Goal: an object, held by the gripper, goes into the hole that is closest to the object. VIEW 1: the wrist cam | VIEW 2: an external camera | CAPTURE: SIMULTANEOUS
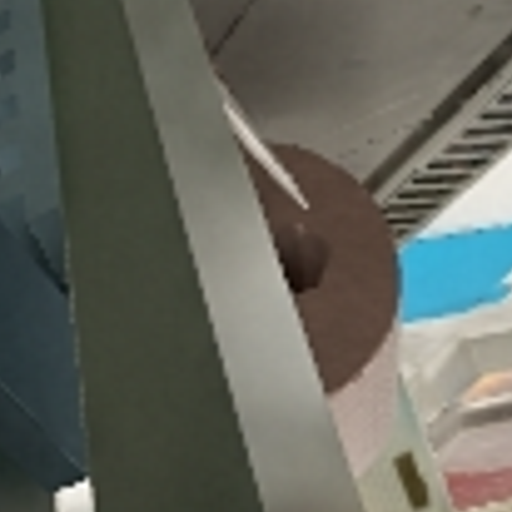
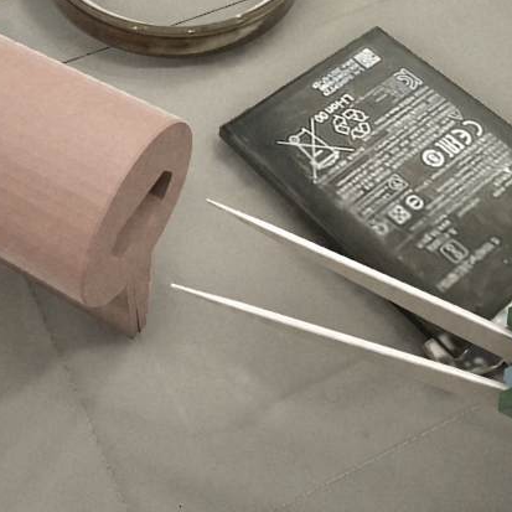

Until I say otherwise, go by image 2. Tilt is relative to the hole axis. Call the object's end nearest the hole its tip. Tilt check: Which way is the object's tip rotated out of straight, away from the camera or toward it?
The tip is rotated 11° toward the camera.
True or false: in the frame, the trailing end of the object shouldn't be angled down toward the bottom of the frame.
False
